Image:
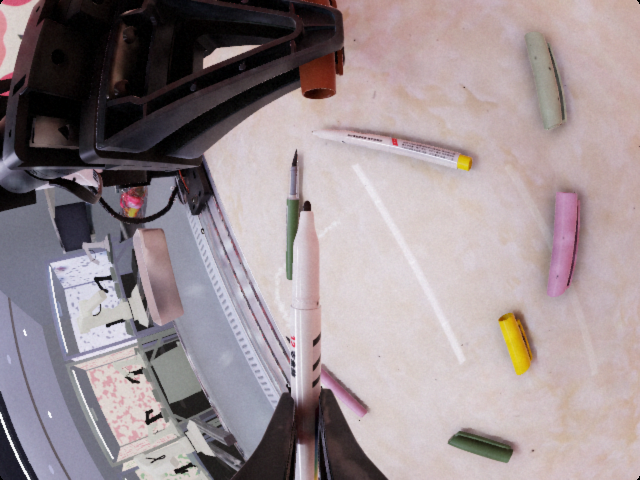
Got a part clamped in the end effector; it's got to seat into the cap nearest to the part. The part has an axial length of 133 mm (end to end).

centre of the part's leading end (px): [307, 200]
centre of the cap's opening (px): [319, 93]
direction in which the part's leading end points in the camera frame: [0.02, -1.00, -0.03]
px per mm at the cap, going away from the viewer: 1.1
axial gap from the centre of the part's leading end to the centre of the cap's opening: 33 mm
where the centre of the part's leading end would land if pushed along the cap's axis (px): [300, 96]
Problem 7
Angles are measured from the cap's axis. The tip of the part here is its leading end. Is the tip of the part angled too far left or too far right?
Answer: Too far right
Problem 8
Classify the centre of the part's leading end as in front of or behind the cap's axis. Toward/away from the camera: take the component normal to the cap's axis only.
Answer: behind
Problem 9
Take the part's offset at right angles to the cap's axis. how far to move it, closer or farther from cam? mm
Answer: closer, 2 mm
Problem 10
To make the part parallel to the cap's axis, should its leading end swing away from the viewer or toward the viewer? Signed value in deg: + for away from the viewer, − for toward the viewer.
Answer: -8.4
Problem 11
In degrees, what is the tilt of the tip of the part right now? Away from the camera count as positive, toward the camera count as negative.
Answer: +8.4°
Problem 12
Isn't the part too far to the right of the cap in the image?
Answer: No
